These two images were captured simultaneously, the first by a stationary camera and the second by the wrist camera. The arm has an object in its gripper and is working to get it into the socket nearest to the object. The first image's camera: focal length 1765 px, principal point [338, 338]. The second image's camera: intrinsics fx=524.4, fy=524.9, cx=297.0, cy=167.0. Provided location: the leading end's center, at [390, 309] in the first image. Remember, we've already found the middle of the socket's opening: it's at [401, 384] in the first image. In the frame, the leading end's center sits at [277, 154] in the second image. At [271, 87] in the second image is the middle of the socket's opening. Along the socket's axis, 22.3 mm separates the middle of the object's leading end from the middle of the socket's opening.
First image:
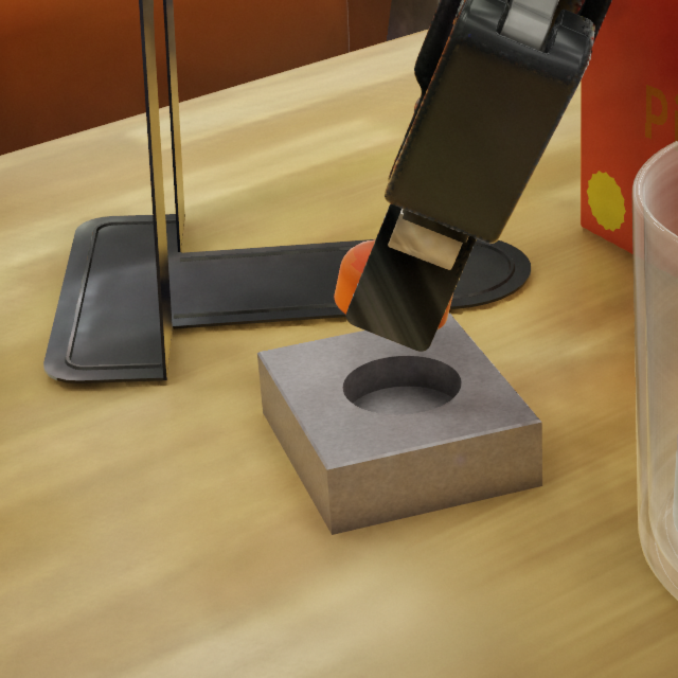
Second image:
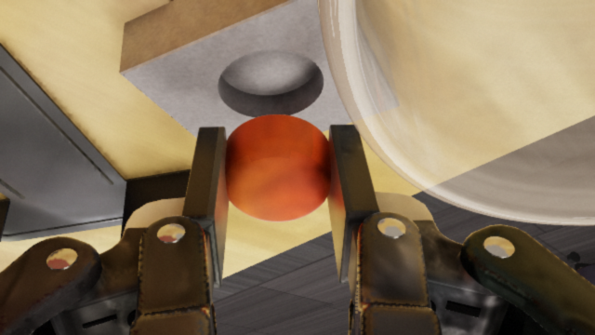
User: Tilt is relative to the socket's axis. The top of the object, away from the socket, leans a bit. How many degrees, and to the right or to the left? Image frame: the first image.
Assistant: 14.4° to the right
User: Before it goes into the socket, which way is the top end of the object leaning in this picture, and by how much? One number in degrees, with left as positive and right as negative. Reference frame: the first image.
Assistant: -14.4°
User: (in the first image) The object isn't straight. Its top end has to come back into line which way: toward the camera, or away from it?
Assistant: toward
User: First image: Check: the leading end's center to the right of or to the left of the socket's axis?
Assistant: Left
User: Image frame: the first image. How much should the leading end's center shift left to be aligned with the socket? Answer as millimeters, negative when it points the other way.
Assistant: -2.0
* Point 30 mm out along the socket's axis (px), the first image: [396, 282]
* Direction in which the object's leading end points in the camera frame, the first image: [-0.19, 0.89, 0.42]
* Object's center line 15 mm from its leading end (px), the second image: [276, 195]
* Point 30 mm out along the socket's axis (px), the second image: [278, 175]
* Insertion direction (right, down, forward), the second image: [-0.09, -0.86, 0.51]
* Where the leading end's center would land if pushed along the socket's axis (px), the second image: [272, 91]
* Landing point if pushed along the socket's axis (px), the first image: [394, 384]
